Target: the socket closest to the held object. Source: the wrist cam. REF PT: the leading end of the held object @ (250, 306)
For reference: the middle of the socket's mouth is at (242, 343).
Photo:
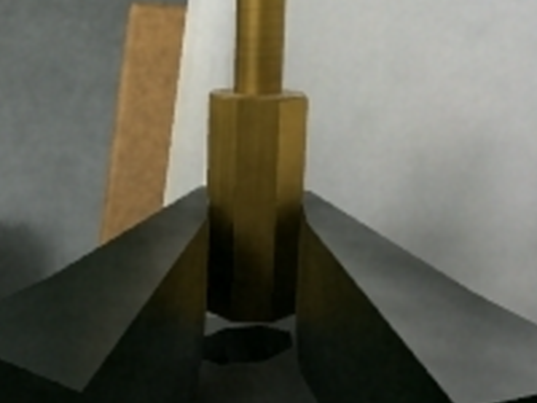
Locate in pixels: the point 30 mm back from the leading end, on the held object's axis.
(258, 76)
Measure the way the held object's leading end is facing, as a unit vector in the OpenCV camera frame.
[-0.02, 0.97, 0.23]
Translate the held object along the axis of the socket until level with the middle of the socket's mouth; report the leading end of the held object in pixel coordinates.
(254, 343)
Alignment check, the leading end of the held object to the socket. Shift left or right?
Left
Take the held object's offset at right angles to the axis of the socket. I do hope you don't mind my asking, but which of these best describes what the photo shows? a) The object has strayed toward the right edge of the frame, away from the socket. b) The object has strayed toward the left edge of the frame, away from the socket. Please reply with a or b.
a
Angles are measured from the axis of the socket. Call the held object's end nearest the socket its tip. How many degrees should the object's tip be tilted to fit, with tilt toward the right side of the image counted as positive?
8°
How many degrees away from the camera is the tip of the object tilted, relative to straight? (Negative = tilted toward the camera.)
3°
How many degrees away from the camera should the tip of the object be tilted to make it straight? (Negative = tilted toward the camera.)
-3°
